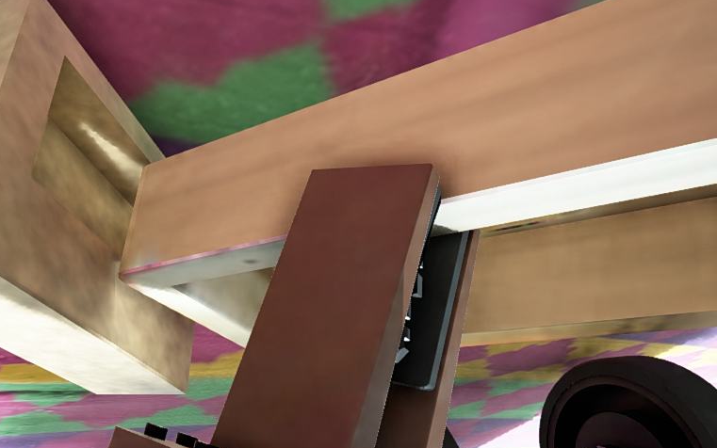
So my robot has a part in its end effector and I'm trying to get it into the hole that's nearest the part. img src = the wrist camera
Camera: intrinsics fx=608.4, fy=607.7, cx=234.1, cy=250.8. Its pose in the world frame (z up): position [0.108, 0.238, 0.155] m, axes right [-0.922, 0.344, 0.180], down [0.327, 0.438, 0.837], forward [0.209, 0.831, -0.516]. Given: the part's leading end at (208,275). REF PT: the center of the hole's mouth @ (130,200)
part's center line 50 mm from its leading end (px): (340,250)
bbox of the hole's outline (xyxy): [29, 55, 192, 309]
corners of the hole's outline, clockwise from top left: (64,55), (192,215), (179,309), (29,176)
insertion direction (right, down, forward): [-0.94, 0.08, 0.34]
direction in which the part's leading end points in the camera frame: [-0.79, 0.17, 0.59]
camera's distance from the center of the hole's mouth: 19.0 cm
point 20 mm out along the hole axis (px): (189,192)
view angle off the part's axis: 51°
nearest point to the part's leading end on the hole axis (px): (167,195)
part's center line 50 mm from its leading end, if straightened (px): (356,264)
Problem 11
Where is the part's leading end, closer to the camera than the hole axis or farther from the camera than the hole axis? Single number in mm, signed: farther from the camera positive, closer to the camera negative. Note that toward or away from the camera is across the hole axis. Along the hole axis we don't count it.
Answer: 25.6
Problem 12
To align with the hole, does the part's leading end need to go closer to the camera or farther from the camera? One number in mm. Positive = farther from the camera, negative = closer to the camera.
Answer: -25.6
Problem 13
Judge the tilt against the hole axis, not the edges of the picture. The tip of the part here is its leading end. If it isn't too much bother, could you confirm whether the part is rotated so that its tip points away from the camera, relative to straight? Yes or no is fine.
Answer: Yes
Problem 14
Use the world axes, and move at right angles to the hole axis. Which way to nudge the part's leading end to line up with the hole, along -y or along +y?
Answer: -y
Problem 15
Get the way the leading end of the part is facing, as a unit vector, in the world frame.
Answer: [0.91, 0.29, -0.30]
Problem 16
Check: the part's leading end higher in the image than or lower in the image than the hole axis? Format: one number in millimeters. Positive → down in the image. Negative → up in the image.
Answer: 26.6
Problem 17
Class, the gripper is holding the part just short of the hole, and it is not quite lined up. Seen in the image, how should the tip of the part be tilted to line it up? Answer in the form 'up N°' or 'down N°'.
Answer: up 6°
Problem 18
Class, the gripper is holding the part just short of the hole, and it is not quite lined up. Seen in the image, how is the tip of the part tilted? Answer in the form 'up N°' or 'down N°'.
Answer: down 6°
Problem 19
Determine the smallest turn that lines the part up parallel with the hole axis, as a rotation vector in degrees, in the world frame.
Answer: [-5, -2, -16]
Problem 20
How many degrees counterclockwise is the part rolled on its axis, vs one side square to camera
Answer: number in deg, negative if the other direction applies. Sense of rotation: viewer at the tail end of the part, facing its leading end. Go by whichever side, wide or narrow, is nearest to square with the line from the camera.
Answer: -30
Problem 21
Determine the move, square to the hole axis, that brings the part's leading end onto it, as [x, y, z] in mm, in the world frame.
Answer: [-2.9, -35.4, -10.1]
